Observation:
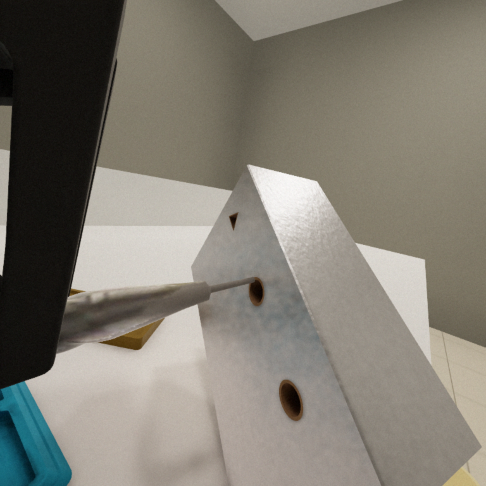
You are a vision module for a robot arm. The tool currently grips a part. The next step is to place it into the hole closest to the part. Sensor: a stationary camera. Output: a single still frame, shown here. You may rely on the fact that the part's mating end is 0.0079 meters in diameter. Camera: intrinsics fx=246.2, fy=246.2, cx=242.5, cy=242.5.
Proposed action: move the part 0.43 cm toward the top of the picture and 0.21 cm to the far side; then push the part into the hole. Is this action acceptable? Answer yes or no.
No. That move goes the wrong way. Swing the part's back end 9.7 degrees toward the top of the picture and 5.0 degrees to the near side, pivoting on its leading end. Shift the part 0.43 cm toward the bottom of the picture and 0.21 cm to the far side. Then guide it straight in.
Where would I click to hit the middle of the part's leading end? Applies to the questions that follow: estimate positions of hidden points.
(253, 279)
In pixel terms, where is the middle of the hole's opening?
(256, 291)
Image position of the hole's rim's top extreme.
(255, 279)
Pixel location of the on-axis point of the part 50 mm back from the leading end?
(92, 316)
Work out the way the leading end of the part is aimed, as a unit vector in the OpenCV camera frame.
[0.88, -0.13, 0.45]
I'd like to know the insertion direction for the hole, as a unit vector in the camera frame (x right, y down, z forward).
[0.86, 0.05, 0.50]
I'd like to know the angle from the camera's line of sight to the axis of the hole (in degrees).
56.9 degrees
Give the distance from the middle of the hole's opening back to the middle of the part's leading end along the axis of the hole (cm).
0.22 cm
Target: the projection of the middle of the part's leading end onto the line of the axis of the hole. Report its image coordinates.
(250, 291)
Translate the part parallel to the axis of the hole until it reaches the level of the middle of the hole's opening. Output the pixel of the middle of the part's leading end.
(258, 279)
